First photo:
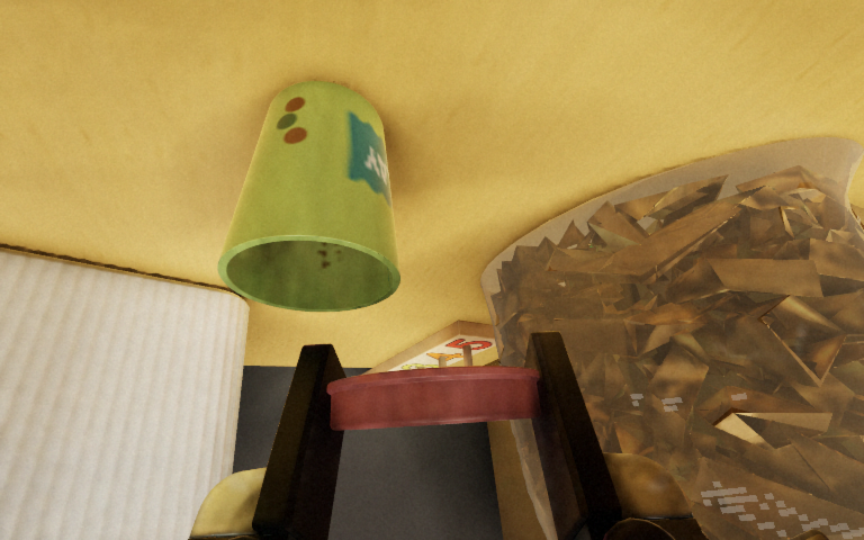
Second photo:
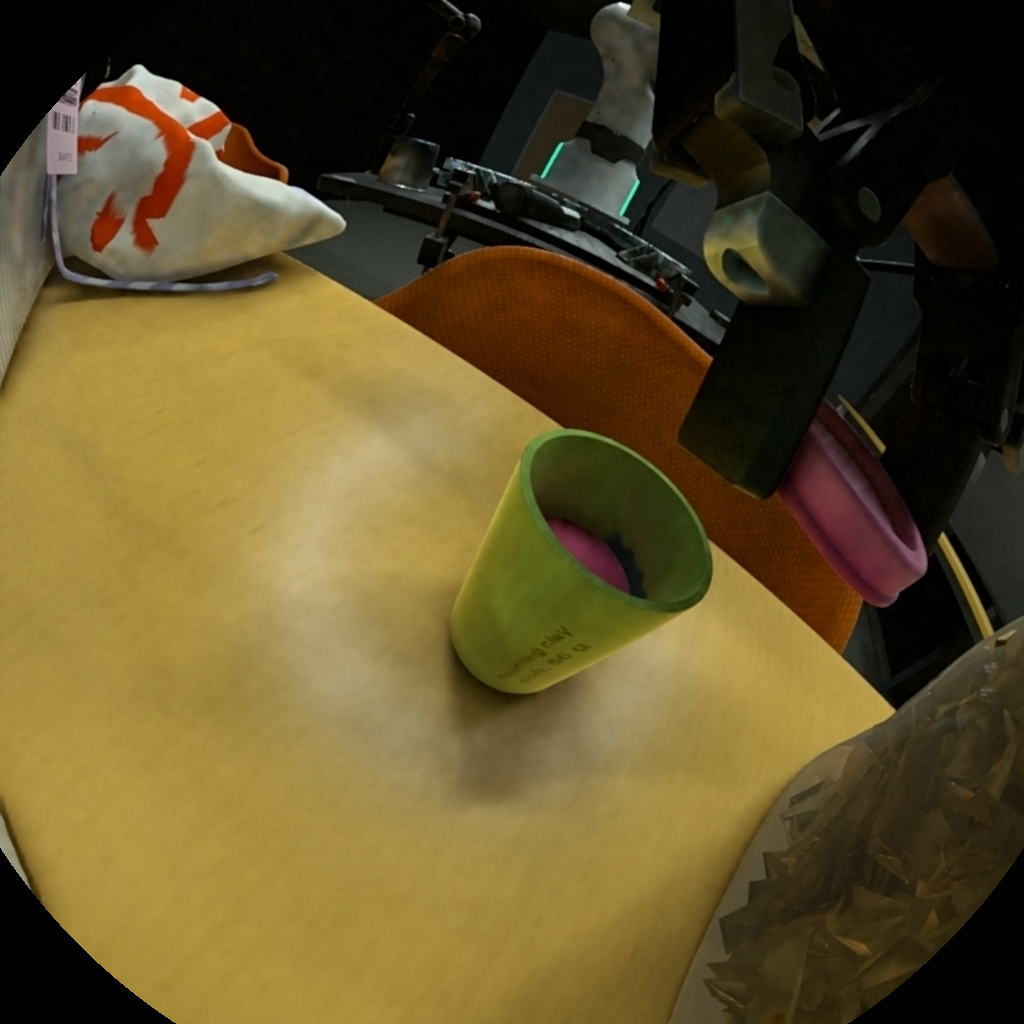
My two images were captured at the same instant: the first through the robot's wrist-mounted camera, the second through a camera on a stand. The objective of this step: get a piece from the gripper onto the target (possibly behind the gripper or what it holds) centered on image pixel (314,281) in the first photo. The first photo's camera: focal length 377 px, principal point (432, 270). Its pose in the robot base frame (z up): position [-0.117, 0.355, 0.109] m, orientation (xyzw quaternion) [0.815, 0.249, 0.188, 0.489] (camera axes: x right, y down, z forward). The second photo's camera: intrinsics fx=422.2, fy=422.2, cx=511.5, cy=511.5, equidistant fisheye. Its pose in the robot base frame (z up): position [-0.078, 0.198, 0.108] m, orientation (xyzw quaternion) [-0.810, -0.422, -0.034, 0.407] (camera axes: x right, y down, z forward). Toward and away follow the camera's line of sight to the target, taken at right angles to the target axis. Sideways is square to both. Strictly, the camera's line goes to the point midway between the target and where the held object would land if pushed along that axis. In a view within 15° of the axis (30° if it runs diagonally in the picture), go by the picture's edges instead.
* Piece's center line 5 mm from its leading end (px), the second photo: (844, 474)
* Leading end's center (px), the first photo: (433, 380)
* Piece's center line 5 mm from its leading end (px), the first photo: (435, 403)
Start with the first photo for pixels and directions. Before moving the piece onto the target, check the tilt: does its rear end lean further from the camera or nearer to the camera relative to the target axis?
Further
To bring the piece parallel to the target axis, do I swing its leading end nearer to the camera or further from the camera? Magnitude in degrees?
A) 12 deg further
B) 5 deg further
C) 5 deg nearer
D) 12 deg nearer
B
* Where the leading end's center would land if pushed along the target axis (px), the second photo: (736, 571)
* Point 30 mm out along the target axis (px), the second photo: (727, 387)
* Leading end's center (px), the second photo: (826, 490)
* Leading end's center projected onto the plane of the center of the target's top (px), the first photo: (427, 280)
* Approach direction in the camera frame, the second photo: [-0.40, 0.63, 0.67]
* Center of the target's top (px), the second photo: (627, 508)
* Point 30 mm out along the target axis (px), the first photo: (304, 402)
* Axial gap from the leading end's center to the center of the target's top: 27 mm
